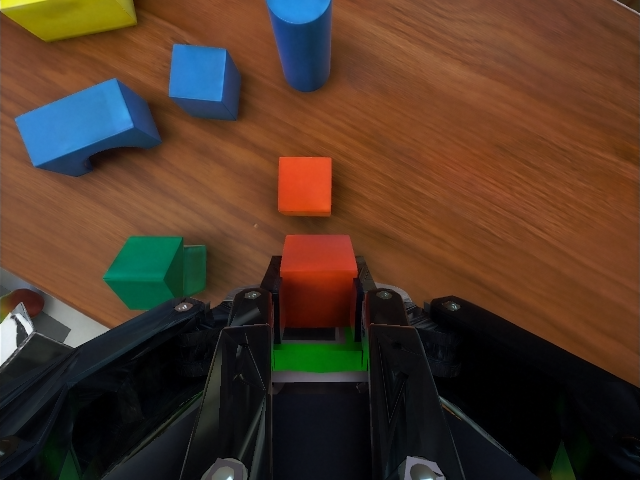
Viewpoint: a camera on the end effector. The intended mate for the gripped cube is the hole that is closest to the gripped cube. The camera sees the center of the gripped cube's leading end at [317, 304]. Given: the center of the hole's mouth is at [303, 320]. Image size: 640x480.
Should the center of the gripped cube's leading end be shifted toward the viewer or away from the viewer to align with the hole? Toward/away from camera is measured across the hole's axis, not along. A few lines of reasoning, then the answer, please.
Leading end at [317, 304], hole at [303, 320]
Gap along the axis ≈ 4.4 mm
Pushed straight in, it lands at [317, 313]
Its miss has a component of 7.2 px away from the viewer
Scale that way ≈ 1.05 px/mm
Offset = 7.2 / 1.05 = 6.9 mm
Final answer: Toward
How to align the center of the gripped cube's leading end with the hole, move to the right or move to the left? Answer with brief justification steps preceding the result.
Leading end at [317, 304], hole at [303, 320]
Gap along the axis ≈ 4.4 mm
Pushed straight in, it lands at [317, 313]
Its miss has a component of 14.1 px to the right
Scale that way ≈ 2.23 px/mm
Offset = 14.1 / 2.23 = 6.3 mm
Final answer: Left
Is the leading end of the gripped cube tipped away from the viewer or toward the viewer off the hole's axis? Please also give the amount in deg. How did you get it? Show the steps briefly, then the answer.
Leading end at [317, 304]
20 mm back along its center line: [317, 267]
If it were straight, that would be at [318, 262]
The difference has a component of 3.5 px toward the viewer
At about 0.7 px/mm, that's 3.5 / 0.7 = 5.0 mm
Its tail end leans asin(5.0 / 20) = 14° that way, so its leading end points away from the viewer
Final answer: Away, 14°
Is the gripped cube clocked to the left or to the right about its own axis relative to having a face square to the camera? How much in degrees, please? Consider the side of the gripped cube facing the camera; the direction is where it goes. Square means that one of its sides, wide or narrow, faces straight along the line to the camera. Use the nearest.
Right, 1°
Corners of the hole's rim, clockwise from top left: [274, 304], [336, 305], [339, 340], [262, 339]
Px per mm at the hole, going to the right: 2.3
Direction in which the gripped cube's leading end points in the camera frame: [-0.01, 0.89, 0.46]
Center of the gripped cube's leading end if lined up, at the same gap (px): [303, 311]
